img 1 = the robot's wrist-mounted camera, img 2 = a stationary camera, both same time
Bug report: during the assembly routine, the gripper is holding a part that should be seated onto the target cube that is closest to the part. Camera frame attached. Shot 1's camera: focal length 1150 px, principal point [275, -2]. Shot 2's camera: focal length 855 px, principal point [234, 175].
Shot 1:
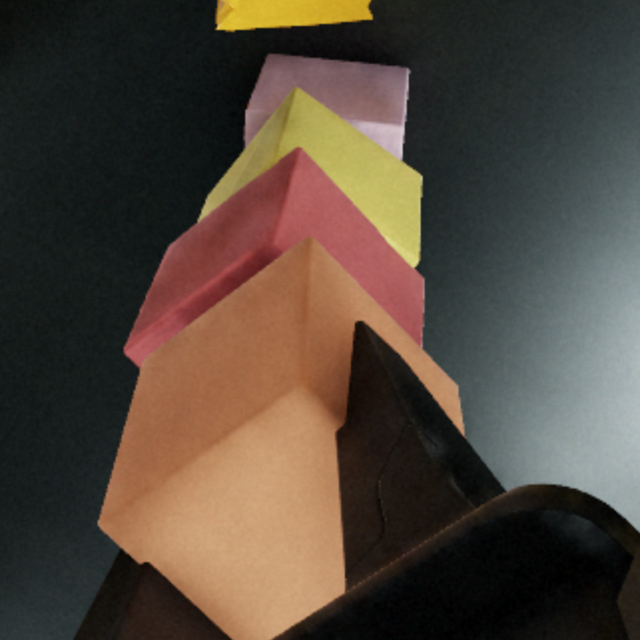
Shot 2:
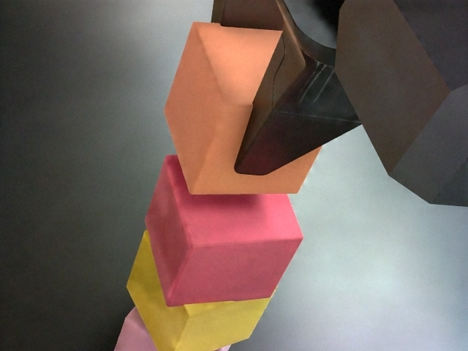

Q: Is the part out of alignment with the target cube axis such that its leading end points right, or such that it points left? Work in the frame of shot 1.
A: Left
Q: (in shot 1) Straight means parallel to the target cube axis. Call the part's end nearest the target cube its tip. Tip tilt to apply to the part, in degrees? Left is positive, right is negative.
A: -4°
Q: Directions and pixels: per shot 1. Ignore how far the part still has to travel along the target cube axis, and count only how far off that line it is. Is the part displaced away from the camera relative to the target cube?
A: No
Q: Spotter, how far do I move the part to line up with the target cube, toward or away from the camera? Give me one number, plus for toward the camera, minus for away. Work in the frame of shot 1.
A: -8.6 mm
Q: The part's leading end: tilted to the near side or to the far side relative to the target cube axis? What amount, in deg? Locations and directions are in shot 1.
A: Far side, 1°
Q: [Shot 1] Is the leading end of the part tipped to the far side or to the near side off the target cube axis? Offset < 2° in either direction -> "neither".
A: neither
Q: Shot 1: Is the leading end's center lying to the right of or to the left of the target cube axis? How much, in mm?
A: Right, 4.8 mm
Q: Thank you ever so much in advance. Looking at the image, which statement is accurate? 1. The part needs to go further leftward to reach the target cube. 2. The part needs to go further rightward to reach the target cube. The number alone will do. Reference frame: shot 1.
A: 1
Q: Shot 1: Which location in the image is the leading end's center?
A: [299, 371]
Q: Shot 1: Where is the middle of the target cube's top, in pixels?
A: [268, 373]
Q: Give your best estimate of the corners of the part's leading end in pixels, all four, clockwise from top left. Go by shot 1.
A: [141, 358], [310, 230], [459, 384], [289, 500]
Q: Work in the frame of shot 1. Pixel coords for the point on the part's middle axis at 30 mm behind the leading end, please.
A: [289, 515]
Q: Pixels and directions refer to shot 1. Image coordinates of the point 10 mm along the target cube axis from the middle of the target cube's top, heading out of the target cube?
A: [259, 413]
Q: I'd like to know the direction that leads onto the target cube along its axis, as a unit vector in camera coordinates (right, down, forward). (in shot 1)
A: [0.14, -0.32, 0.94]
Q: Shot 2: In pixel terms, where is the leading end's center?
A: [229, 152]
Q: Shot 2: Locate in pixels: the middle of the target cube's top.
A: [234, 195]
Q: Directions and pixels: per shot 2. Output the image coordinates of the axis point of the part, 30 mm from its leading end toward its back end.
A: [260, 77]
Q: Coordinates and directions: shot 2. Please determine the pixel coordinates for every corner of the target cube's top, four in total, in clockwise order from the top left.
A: [164, 153], [272, 150], [306, 238], [190, 246]
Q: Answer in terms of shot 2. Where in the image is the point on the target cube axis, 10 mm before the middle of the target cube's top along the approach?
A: [243, 174]
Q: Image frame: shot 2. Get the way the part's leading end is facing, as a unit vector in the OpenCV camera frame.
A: [-0.30, 0.68, 0.67]
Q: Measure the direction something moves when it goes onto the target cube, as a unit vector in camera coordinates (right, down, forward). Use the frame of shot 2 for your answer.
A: [-0.27, 0.63, 0.73]
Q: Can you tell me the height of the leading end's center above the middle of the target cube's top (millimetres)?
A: 9.0 mm
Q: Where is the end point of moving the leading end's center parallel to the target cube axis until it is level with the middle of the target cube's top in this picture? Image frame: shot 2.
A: [221, 170]
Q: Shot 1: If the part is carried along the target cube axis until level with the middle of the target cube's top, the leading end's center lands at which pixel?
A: [306, 337]
